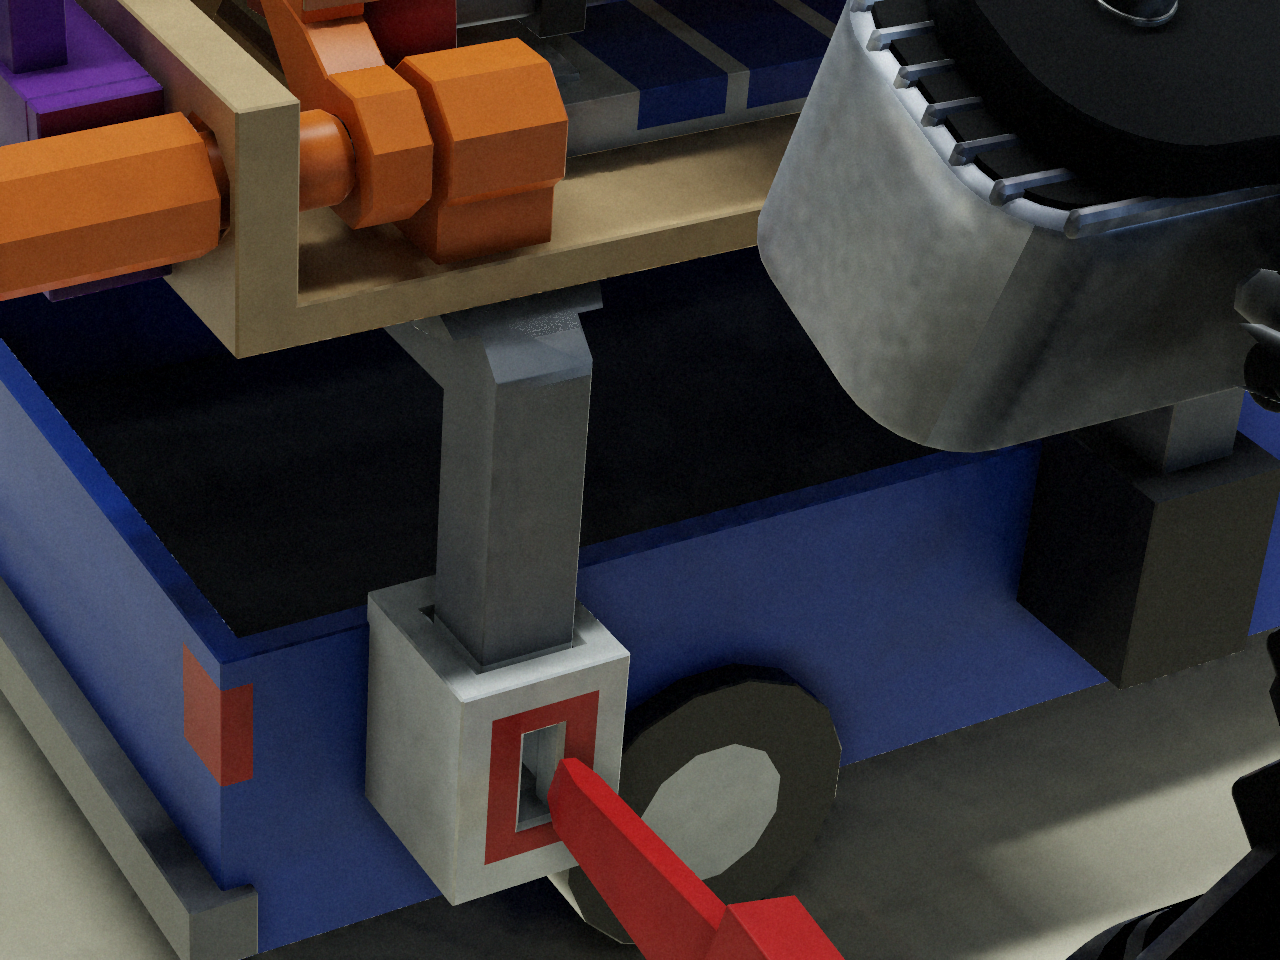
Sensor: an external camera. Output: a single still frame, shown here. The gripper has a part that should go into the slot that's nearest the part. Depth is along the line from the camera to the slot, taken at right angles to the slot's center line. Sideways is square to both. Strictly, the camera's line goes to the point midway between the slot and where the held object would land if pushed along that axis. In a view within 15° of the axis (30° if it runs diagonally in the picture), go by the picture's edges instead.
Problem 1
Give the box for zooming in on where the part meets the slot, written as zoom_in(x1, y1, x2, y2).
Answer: zoom_in(430, 600, 760, 930)
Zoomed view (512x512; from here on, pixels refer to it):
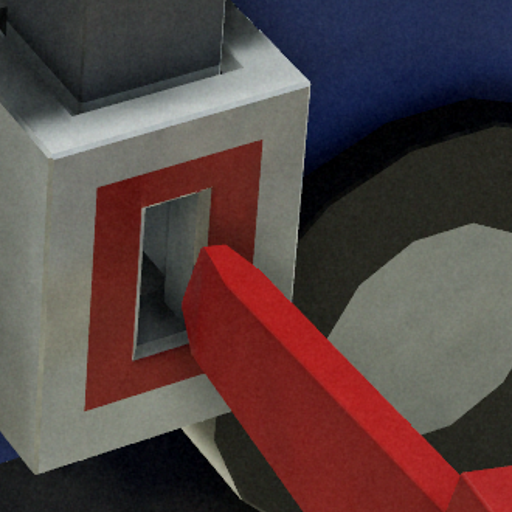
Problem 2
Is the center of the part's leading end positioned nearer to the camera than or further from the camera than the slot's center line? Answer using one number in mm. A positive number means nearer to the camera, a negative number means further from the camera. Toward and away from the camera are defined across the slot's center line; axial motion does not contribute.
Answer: 2.0
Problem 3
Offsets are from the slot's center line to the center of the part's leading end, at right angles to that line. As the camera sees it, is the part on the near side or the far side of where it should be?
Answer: the near side
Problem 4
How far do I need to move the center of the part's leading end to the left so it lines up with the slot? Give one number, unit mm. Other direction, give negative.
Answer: 1.6
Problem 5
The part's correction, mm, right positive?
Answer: -1.6 mm
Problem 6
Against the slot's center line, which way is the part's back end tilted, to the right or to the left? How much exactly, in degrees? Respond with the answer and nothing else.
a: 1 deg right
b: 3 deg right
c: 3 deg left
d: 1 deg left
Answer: c
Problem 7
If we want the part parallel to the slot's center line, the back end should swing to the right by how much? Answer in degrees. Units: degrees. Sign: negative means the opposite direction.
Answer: 3
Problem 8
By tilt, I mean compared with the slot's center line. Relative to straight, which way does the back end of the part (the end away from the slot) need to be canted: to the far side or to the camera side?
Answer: Camera side
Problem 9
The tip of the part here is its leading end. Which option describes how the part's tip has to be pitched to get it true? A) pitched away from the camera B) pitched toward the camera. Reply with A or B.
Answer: A
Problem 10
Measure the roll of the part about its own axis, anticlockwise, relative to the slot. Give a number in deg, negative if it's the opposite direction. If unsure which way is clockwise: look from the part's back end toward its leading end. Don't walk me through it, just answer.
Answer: -12
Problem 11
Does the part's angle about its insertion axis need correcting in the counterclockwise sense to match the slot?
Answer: Yes.
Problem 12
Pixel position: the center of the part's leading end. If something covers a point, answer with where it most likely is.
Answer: (201,274)
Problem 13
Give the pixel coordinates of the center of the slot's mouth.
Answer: (172,274)
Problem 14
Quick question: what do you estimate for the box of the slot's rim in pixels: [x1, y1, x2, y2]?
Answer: [137, 194, 207, 352]
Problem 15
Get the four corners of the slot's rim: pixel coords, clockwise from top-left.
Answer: (148,211), (207,194), (195,335), (137,352)
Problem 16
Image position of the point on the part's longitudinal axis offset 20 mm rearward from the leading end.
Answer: (330,453)
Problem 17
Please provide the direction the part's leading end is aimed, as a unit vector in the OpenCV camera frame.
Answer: [-0.48, -0.56, 0.67]
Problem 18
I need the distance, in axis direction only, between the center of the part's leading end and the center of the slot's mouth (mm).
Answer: 3.8 mm
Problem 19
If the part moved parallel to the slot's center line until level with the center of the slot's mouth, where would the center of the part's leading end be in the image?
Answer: (176,246)
